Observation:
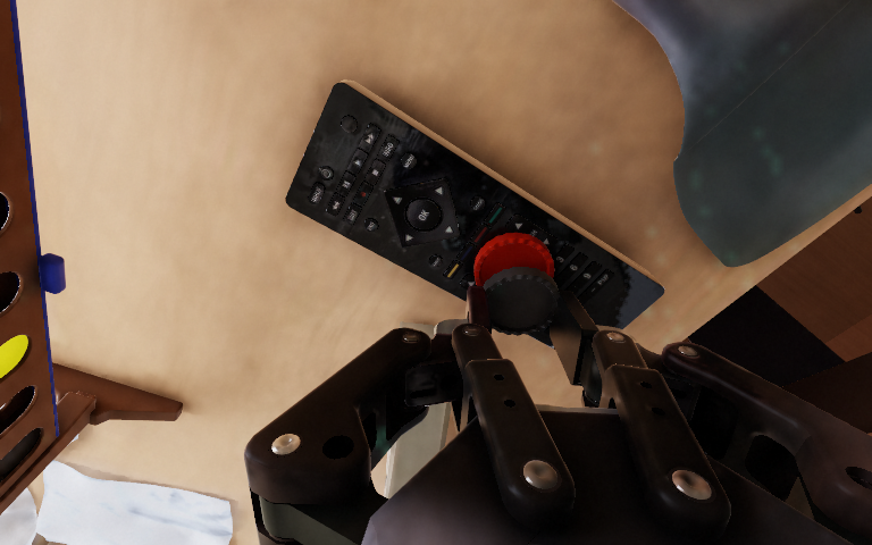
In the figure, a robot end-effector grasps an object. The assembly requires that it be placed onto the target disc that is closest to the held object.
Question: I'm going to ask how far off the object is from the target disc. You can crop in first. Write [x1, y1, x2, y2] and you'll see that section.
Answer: [420, 200, 590, 370]
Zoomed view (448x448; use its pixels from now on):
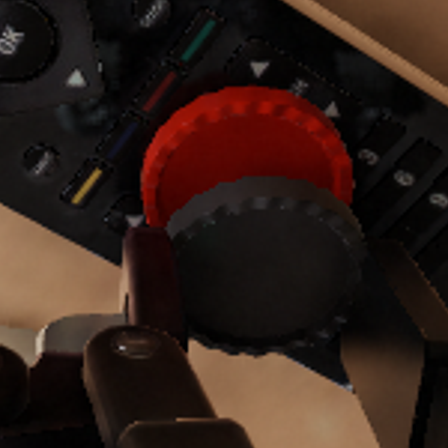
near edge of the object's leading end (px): [238, 175]
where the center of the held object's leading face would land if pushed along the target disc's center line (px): [254, 242]
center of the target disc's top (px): [247, 195]

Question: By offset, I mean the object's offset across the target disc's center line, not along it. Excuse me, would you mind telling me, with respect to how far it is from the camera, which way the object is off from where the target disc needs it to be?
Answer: Too far from the camera
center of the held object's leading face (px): [257, 256]
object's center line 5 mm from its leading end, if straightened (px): [261, 275]
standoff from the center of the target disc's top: 3.9 mm

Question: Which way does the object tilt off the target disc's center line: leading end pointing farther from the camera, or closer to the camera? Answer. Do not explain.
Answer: closer

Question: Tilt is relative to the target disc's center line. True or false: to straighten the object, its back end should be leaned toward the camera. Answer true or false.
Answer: true
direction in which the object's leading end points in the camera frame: [0.05, -0.60, 0.80]

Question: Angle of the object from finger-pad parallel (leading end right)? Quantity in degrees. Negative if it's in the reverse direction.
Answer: 0
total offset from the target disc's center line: 9.2 mm
